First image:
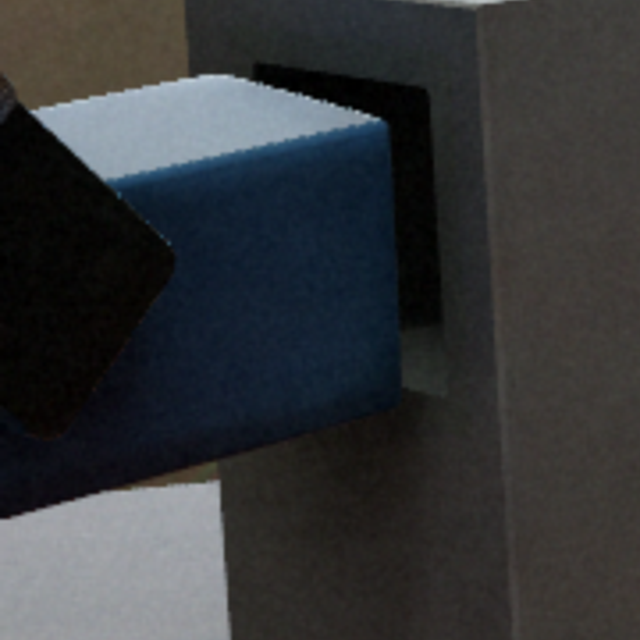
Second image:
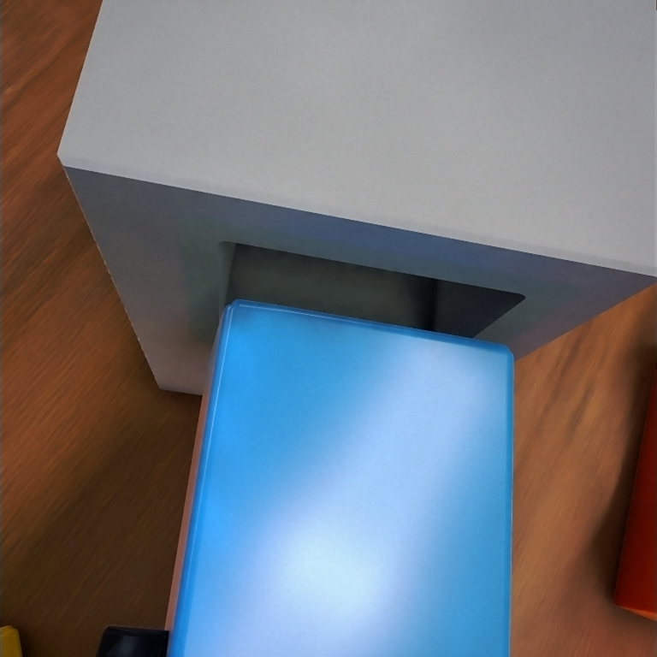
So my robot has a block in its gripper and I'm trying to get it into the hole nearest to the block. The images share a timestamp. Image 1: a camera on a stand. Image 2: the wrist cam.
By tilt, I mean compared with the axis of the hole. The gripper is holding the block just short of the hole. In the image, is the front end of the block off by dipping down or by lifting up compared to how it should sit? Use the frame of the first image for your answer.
up
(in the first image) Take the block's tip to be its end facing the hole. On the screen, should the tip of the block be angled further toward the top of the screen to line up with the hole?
No
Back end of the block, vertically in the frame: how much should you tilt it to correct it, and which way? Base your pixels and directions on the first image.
3°, up
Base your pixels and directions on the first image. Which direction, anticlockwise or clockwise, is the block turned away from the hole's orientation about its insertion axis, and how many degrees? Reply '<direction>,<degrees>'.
clockwise,5
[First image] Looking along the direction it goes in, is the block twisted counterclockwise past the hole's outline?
No.
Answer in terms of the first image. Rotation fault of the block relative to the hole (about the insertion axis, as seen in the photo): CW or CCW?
CW
